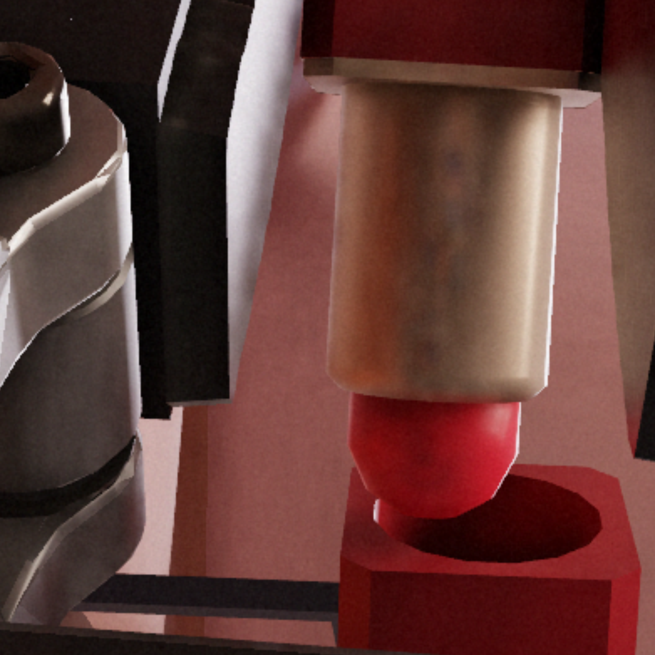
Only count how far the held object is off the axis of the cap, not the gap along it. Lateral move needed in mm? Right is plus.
4 mm
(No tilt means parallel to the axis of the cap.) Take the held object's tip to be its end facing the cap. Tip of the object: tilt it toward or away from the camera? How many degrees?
Away, 14°
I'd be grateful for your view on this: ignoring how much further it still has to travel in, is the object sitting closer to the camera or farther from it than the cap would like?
closer
